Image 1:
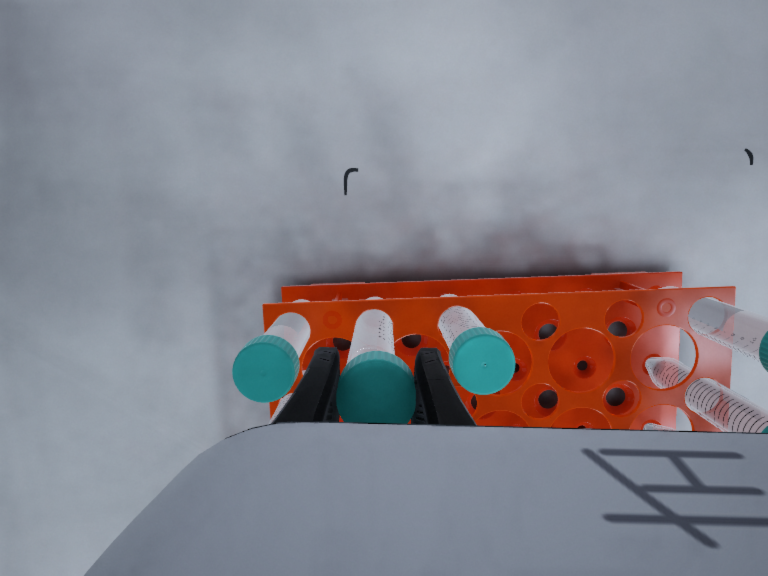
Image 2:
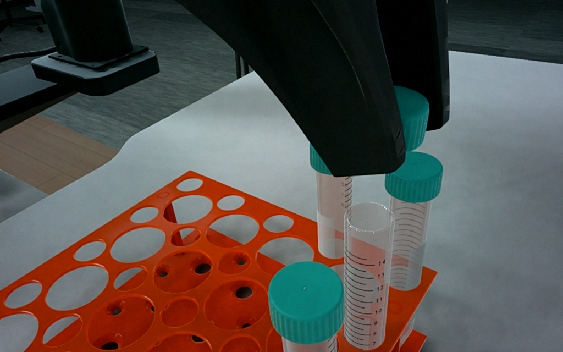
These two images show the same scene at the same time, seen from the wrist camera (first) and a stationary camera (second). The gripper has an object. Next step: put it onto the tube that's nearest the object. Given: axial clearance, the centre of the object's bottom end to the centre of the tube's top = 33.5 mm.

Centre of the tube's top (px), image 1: (370, 369)
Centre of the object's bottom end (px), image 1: (376, 388)
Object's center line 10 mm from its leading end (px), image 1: (376, 399)
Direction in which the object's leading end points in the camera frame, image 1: [0.00, -0.10, 1.00]
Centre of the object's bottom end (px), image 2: (384, 134)
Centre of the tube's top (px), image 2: (369, 216)
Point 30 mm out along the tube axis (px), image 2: (373, 137)
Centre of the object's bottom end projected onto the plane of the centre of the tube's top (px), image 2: (378, 225)
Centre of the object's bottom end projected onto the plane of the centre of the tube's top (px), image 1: (377, 355)
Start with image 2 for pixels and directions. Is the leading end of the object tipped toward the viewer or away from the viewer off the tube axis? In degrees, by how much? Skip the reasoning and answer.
2° away
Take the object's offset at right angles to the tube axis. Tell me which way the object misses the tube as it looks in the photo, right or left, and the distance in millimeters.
Right, 3 millimeters
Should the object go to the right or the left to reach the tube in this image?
The left
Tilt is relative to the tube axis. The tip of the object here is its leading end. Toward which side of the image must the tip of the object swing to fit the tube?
Right
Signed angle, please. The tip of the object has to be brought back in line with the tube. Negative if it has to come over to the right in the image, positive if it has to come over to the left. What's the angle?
-3°
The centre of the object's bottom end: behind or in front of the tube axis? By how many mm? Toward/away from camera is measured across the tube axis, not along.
4 mm in front
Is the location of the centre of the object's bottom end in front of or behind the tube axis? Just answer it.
In front
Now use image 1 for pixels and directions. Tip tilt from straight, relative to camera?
3° away from the camera.
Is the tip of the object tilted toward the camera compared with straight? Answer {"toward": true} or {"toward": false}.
{"toward": false}
